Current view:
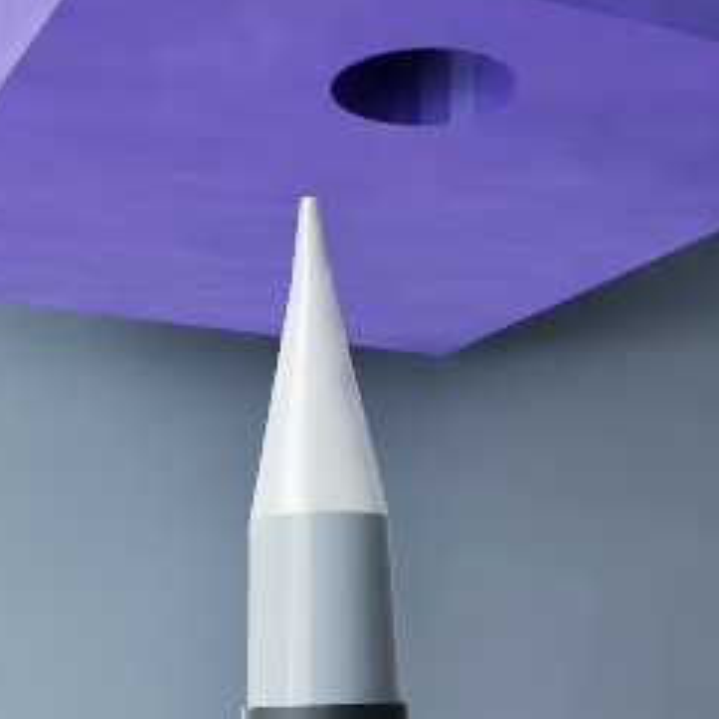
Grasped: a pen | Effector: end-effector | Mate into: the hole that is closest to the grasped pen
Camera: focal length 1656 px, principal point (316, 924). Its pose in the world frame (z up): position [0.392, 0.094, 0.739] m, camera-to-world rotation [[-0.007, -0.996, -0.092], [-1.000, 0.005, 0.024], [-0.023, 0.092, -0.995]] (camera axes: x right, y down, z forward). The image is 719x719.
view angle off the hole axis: 69°
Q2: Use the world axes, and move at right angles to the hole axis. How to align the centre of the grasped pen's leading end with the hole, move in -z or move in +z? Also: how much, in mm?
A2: 0.0 mm
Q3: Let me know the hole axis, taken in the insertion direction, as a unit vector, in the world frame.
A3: [1.00, 0.00, 0.00]
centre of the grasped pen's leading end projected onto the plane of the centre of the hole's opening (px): (309, 90)
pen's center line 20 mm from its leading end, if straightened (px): (310, 623)
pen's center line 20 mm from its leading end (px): (322, 623)
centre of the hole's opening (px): (424, 88)
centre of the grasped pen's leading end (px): (309, 200)
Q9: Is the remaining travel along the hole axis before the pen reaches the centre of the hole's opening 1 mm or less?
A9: no
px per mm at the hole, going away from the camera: 8.7
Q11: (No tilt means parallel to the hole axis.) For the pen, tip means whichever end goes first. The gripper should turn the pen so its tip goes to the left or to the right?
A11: So the tip goes to the right.
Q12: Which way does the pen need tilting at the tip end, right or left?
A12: Right
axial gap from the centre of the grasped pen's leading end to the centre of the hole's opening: 5.0 mm
